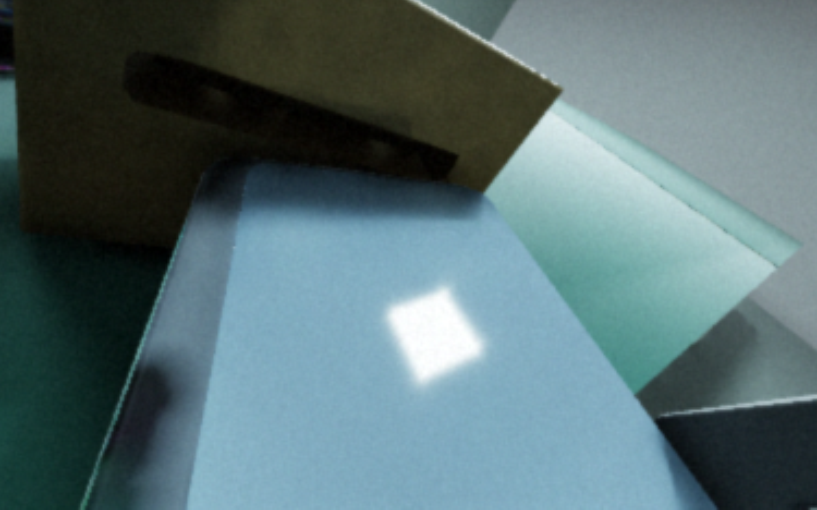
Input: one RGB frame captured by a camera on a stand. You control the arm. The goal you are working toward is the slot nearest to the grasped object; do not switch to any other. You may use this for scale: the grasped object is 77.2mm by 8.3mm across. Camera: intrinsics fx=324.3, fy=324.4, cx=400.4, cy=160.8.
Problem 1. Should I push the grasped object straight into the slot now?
No. Twist the grasped object 8 degrees clockwise, as seen from its tail end. Move the grasped object 0.0068 m left and 0.0173 m closer to the camera. Then push it straight in.
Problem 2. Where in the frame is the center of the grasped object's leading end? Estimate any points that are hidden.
[362, 179]
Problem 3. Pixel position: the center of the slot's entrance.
[325, 132]
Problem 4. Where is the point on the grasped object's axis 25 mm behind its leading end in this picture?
[381, 245]
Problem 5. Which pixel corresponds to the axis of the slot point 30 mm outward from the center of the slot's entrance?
[338, 216]
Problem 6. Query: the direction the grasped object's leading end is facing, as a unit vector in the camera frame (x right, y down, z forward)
[-0.26, -0.56, 0.79]
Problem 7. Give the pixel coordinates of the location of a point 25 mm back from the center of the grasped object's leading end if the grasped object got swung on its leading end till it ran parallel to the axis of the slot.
[381, 247]
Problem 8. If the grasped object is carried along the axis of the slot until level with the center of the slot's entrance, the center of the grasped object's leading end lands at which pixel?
[362, 178]
